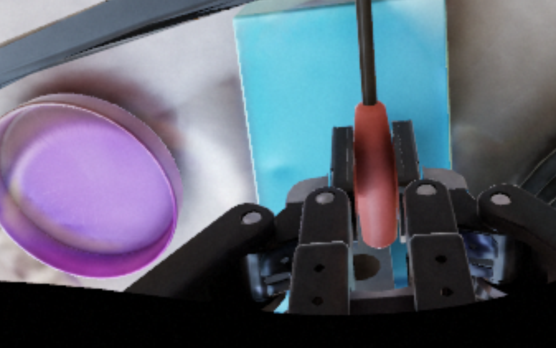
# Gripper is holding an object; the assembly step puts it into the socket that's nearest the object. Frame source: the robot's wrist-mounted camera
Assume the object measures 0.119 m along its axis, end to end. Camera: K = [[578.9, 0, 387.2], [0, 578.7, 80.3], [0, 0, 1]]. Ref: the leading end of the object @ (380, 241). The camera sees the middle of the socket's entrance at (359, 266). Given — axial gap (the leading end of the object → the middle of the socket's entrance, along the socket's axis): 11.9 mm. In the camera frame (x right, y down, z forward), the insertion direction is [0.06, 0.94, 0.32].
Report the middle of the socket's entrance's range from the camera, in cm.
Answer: 21.8 cm
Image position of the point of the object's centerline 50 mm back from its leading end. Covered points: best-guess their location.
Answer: (370, 106)
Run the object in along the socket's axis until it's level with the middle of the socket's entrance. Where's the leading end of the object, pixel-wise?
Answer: (382, 270)
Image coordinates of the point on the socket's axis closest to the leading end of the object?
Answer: (356, 238)
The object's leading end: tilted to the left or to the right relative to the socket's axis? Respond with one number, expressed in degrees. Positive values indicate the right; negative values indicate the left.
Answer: 0
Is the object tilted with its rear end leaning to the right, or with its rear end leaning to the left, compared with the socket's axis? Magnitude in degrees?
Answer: 0°
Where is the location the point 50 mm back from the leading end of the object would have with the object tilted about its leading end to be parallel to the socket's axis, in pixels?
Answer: (370, 107)
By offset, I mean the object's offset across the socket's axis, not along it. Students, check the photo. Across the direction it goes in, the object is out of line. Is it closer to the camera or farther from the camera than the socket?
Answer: Closer
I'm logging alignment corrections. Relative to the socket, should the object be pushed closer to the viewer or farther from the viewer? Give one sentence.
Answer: It should be pushed farther from the viewer.
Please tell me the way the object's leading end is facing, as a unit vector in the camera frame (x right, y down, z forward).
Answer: [0.06, 0.95, 0.31]
